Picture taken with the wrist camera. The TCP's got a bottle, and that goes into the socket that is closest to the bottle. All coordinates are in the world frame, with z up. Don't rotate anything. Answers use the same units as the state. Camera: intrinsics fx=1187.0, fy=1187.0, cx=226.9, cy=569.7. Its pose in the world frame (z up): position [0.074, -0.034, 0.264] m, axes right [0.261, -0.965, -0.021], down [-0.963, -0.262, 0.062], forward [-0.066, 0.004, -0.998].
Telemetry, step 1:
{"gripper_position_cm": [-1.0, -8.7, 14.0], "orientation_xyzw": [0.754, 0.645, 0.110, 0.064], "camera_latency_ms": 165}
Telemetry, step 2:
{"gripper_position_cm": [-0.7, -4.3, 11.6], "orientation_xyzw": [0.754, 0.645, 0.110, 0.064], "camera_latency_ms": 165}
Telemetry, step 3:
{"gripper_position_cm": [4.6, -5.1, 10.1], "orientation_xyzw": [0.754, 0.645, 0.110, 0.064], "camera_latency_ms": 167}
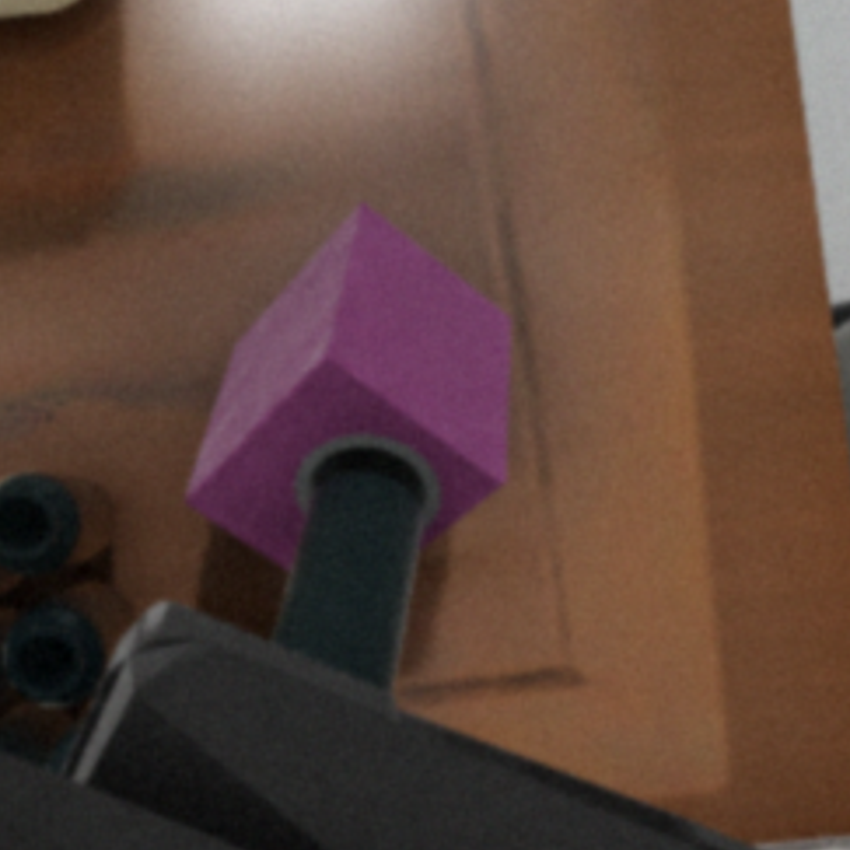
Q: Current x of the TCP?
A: 4.6
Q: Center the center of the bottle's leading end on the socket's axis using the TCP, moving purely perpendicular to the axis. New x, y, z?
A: [4.6, -5.1, 10.1]
